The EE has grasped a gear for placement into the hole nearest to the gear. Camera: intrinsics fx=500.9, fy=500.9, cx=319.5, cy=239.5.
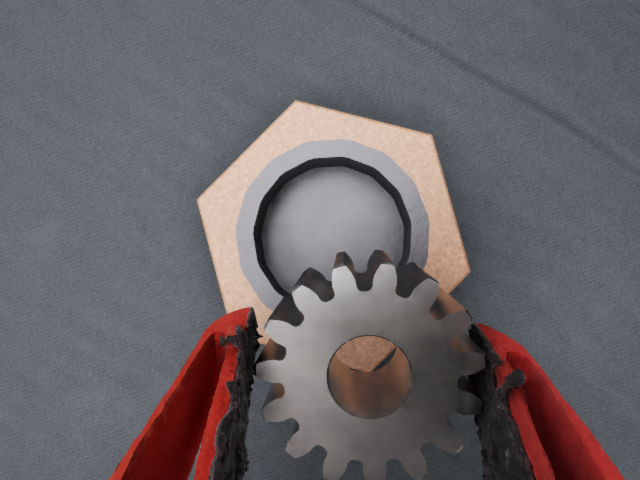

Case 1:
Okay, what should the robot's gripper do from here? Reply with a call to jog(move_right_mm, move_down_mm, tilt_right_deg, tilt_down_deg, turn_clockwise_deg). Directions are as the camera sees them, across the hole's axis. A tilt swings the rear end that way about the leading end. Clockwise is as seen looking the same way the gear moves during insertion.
jog(-7.7, -25.3, 1, -5, 0)
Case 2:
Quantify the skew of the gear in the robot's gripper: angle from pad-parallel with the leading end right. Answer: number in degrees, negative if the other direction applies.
0
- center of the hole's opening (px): [332, 235]
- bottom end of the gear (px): [364, 339]
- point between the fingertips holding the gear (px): [366, 344]
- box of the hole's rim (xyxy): [254, 157, 411, 314]
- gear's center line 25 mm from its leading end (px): [369, 376]
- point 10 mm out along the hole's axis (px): [332, 233]
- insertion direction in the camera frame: [0.03, 0.03, 1.00]
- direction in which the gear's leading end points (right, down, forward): [0.06, -0.06, 1.00]
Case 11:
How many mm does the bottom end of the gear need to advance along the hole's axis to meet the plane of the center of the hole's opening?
Hard to tell when looking along the axis: about 19 to 34 mm. A look from the side would settle it.
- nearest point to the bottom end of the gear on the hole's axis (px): [331, 231]
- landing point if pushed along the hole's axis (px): [359, 325]
